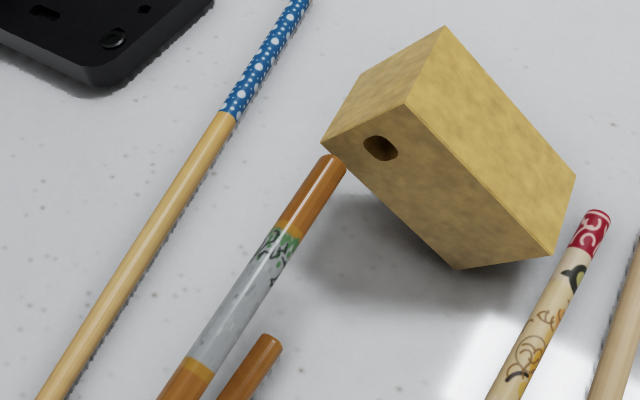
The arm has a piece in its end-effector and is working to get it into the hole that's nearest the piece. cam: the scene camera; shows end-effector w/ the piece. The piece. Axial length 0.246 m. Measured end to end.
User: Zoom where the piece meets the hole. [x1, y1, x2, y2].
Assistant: [260, 70, 450, 260]
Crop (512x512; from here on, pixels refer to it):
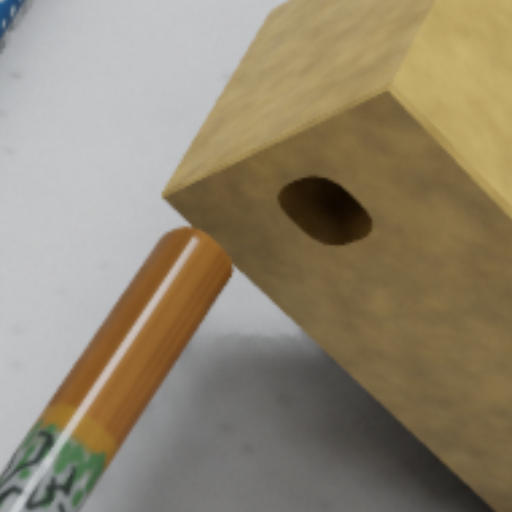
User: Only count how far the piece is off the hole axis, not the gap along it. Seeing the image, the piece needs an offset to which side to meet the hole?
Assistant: The right
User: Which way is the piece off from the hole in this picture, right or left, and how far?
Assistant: Left, 8.0 mm
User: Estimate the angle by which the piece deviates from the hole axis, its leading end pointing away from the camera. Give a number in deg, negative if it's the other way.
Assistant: -3
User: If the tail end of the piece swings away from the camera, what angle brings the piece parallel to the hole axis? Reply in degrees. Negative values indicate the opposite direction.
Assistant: -3
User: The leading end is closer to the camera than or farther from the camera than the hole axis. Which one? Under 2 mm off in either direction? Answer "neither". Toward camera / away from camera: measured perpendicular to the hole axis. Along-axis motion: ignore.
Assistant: Farther
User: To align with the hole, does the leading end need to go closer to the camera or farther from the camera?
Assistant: Closer
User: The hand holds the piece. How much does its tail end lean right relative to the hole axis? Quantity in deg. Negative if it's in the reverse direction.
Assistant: -3
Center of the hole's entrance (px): (324, 211)
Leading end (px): (200, 249)
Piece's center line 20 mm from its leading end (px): (86, 422)
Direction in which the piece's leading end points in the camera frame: [0.48, -0.74, 0.46]
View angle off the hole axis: 53°
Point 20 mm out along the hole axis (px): (233, 385)
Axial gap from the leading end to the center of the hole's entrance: 6.7 mm
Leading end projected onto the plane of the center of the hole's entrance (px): (231, 196)
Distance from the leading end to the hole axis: 9.3 mm
